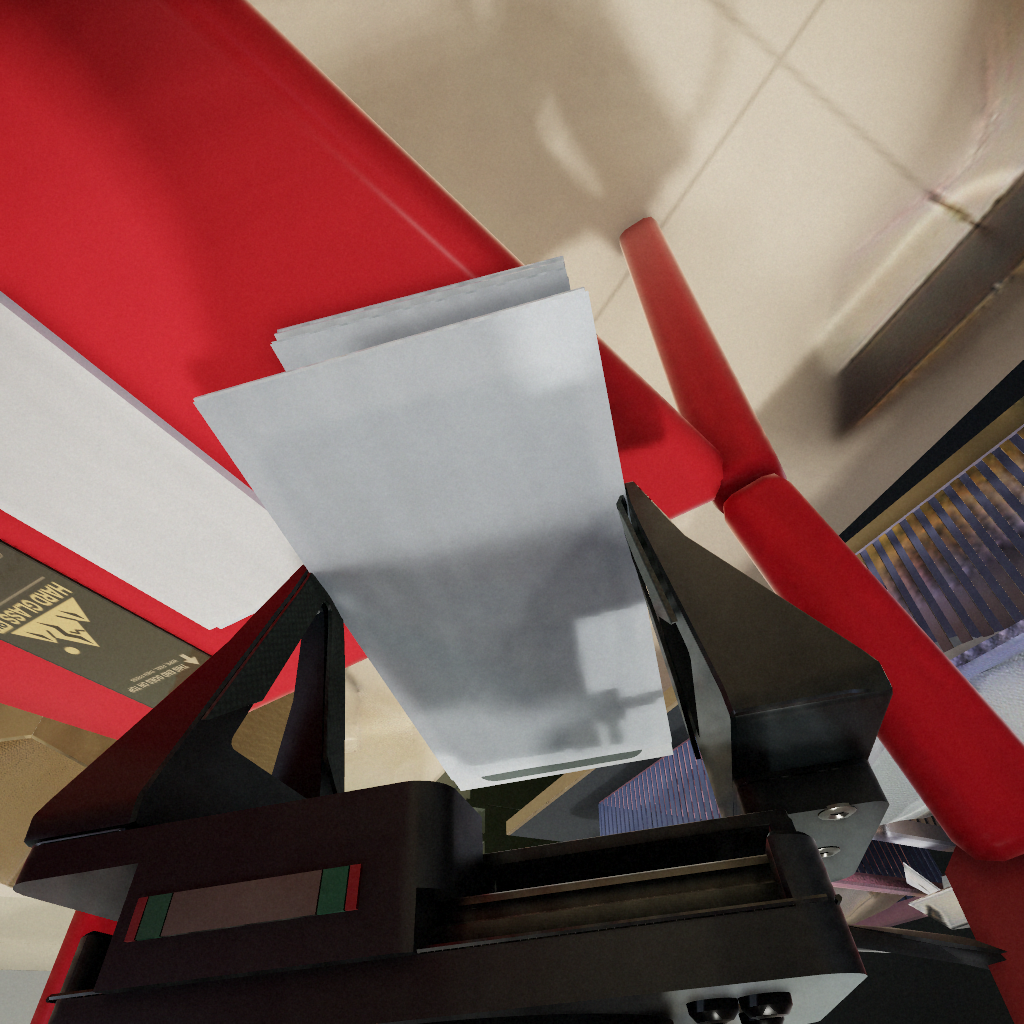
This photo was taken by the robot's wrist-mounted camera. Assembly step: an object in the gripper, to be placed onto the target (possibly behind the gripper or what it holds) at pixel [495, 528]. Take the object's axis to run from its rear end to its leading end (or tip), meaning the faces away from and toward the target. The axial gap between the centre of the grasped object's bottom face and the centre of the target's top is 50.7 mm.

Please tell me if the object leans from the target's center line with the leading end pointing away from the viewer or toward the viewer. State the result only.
Away
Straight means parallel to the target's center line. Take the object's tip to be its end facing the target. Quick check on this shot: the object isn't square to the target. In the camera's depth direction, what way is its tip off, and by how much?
Away from the camera, 6°
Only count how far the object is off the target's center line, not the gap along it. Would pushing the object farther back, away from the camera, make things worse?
No
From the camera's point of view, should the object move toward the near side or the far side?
Toward the far side.
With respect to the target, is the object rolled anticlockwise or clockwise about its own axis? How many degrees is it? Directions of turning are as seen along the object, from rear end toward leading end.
1 deg anticlockwise
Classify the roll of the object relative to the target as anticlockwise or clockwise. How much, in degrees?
1 deg anticlockwise
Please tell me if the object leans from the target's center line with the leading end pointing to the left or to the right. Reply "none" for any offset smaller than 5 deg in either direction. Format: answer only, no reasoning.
none
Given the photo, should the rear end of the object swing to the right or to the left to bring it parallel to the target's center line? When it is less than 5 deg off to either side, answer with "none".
none
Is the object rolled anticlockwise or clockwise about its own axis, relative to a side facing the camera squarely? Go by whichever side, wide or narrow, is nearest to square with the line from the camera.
Anticlockwise
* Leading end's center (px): [501, 625]
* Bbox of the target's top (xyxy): [267, 268, 634, 667]
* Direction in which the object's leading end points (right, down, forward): [-0.04, -0.62, 0.78]
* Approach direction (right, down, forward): [-0.02, -0.69, 0.72]
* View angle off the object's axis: 49 deg
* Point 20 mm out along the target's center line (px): [495, 570]
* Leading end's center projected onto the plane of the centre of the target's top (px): [499, 505]
